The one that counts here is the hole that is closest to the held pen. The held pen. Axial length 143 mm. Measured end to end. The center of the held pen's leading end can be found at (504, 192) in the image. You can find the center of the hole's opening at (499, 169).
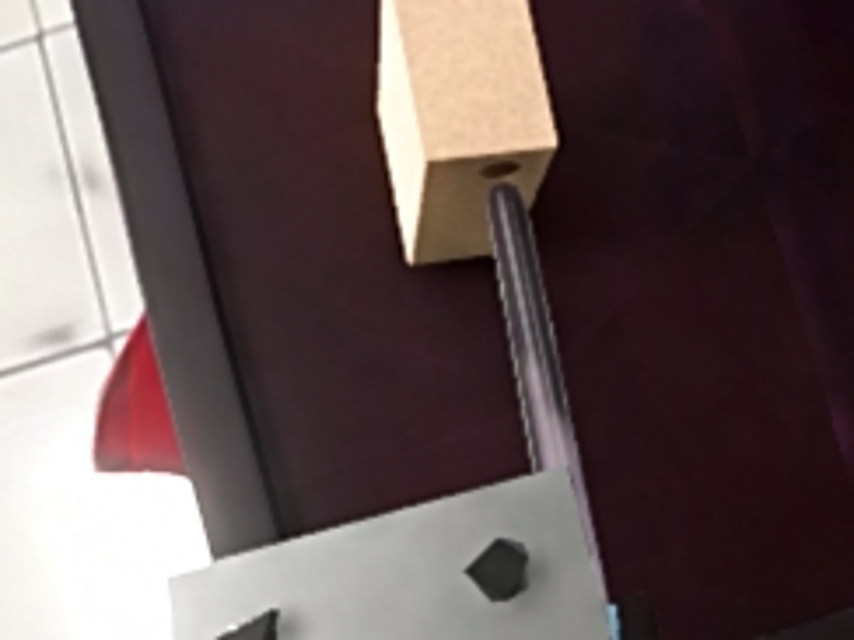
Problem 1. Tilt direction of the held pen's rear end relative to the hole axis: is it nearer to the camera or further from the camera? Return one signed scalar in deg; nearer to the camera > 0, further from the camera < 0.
25

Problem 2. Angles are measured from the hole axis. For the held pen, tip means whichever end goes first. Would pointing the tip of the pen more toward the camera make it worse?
No

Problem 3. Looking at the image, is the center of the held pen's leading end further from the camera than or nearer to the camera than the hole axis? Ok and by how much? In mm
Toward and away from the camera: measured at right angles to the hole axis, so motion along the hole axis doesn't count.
Hard to tell from this view: somewhere between 6.0 mm nearer and 4.0 mm further. I'd look again from closer, or from another side.
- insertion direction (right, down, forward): [-0.21, -0.97, 0.14]
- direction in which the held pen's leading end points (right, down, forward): [-0.20, -0.82, 0.54]
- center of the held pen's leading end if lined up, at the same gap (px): (504, 193)
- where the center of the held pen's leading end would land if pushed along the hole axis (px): (499, 169)
